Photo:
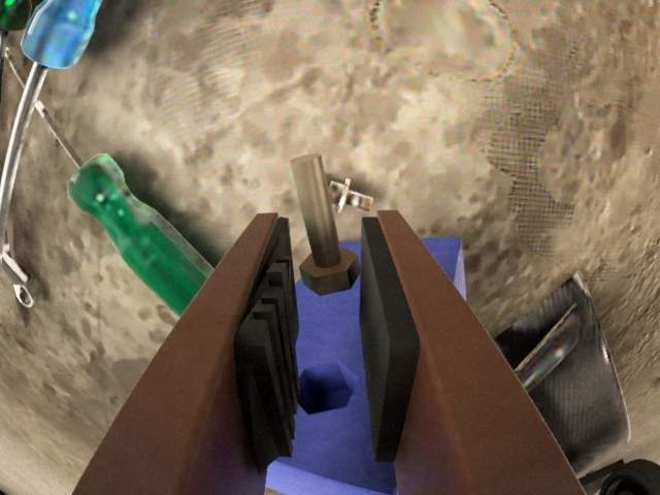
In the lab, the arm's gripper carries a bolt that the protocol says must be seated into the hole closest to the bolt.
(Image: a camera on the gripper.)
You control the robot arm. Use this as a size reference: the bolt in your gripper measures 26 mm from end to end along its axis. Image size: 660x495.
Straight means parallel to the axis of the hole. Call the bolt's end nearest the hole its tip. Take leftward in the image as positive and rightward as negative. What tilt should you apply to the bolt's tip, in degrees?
-5°
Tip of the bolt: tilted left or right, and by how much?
Left by 5°
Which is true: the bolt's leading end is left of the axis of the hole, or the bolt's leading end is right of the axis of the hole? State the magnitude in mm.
11.2 mm right
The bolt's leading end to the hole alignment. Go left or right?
left
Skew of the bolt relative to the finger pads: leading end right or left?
right
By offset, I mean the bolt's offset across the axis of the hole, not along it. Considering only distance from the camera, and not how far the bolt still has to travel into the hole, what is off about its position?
It is too far from the camera
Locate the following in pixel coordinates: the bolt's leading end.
(332, 278)
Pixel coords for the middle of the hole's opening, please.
(323, 386)
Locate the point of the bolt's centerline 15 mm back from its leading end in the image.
(317, 213)
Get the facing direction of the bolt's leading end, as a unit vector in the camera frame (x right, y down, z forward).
[0.19, 0.87, 0.46]
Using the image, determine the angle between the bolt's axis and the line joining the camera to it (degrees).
58
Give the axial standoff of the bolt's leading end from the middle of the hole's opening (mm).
28.3
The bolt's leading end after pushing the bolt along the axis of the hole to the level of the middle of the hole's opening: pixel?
(362, 365)
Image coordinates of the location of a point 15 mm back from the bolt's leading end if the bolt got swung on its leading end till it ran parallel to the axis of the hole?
(310, 215)
